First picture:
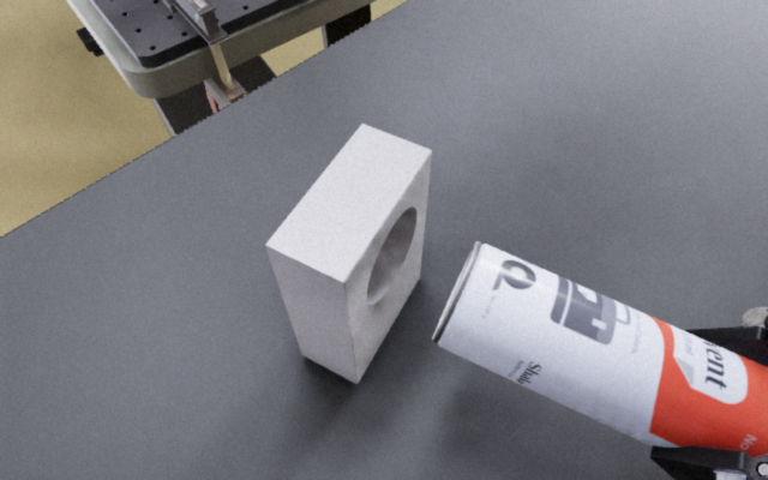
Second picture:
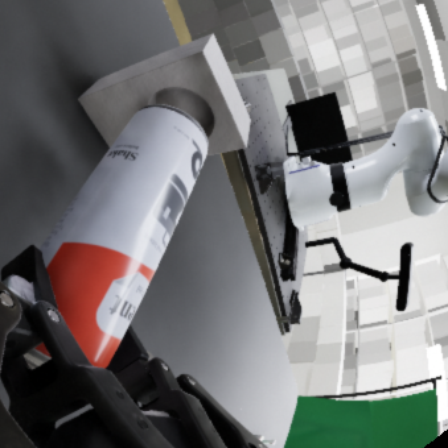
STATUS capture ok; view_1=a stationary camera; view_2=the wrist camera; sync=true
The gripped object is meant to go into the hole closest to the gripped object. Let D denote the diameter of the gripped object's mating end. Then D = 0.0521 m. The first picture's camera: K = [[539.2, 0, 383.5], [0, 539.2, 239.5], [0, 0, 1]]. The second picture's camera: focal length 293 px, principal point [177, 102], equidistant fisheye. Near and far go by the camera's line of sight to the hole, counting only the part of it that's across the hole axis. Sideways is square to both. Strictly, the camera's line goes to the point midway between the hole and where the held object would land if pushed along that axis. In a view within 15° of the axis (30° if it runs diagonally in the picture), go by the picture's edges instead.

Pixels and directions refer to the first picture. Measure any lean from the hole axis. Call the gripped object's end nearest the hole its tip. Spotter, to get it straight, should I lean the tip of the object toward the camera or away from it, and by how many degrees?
Away from the camera, 8°
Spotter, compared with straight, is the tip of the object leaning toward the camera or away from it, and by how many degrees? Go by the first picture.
Toward the camera, 8°
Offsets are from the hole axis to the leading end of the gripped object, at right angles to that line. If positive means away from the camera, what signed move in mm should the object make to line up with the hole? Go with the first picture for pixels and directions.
+12.0 mm
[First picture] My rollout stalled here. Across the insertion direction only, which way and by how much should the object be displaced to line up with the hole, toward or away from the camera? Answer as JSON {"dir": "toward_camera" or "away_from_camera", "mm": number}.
{"dir": "away_from_camera", "mm": 12.0}
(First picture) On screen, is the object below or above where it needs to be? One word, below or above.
below
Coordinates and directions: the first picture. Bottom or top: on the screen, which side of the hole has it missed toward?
bottom
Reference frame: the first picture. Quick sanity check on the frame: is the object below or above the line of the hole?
Below
